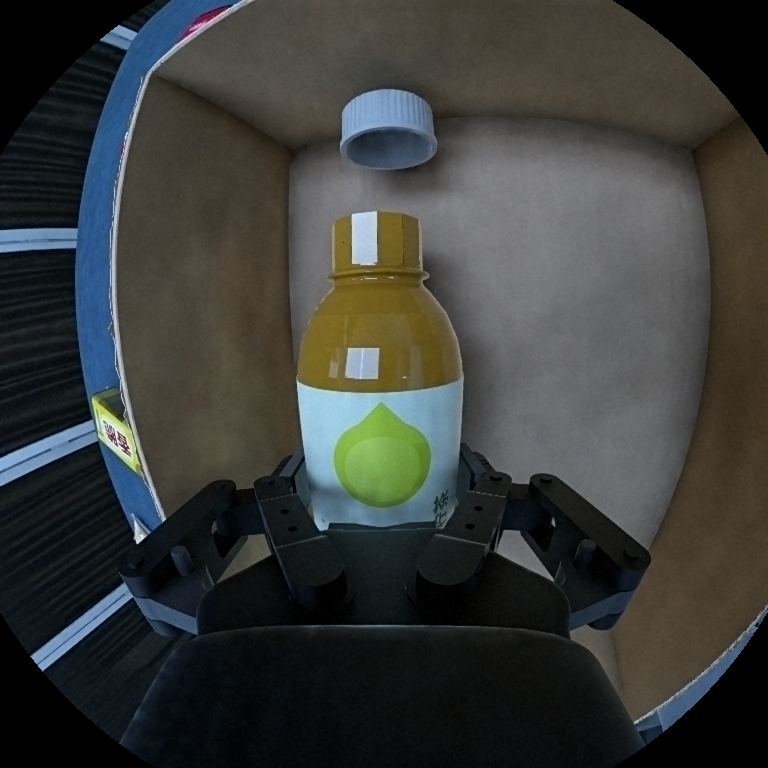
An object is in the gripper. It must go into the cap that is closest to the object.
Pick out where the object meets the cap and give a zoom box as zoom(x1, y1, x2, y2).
zoom(190, 20, 660, 490)
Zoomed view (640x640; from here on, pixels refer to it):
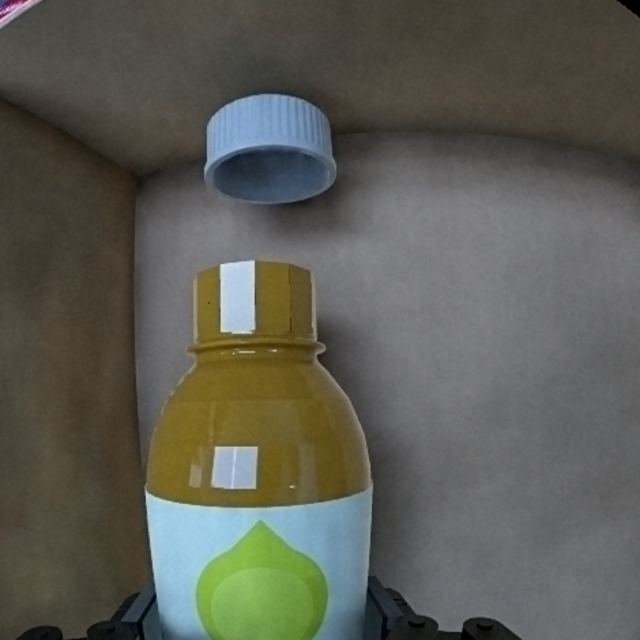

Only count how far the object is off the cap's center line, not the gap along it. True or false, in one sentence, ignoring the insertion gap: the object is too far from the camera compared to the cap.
False, it is not too far from the camera.

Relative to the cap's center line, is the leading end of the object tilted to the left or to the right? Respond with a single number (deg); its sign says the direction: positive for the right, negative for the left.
1

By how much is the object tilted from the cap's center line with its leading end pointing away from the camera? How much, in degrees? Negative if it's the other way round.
1

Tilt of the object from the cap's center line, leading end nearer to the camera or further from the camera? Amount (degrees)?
Further, 1°

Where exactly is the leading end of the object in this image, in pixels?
(254, 279)

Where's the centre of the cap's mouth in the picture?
(270, 178)

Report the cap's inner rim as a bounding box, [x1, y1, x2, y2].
[211, 148, 329, 201]

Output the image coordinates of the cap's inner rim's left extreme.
(211, 181)

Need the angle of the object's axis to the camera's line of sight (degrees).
74°

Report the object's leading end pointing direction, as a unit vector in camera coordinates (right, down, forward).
[-0.02, -0.97, -0.23]

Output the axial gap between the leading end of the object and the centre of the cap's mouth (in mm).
36.6 mm

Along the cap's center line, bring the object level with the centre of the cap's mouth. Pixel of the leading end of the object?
(250, 173)

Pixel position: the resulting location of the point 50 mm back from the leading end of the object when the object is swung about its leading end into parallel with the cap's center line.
(259, 446)
